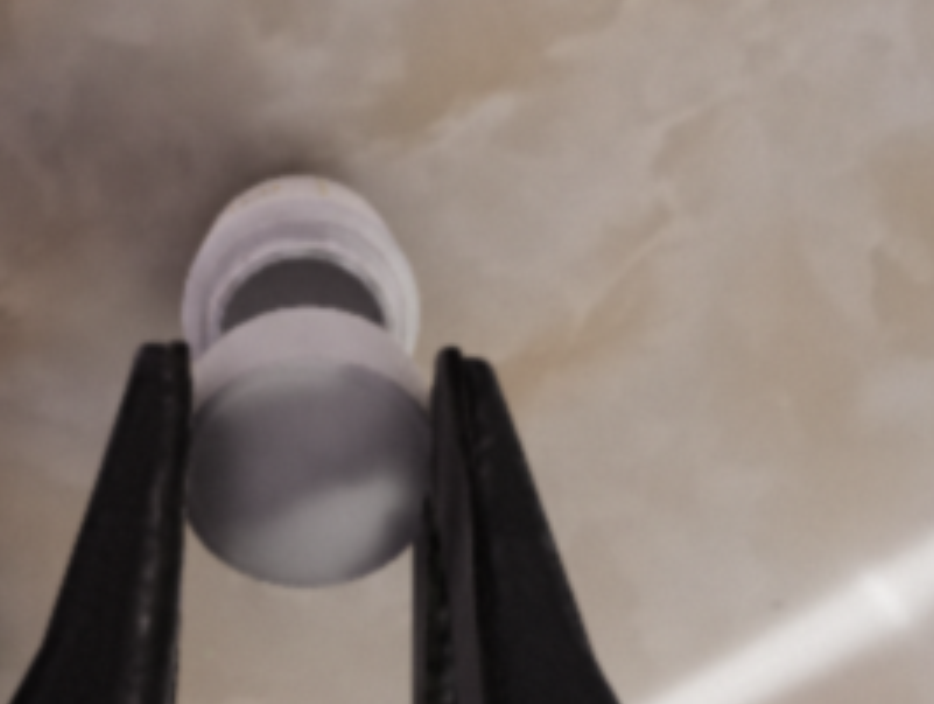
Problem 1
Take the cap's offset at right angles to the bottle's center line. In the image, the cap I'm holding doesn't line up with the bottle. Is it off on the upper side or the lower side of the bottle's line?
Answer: lower

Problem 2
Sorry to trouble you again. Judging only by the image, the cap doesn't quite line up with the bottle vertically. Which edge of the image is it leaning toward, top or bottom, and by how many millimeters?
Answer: Bottom, 5.3 mm

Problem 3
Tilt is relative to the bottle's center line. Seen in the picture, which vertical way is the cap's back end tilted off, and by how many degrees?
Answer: Down, 13°

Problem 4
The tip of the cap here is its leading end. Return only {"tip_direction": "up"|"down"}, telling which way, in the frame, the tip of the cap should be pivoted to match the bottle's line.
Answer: {"tip_direction": "down"}

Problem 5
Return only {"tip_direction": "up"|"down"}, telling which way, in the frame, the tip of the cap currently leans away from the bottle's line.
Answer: {"tip_direction": "up"}
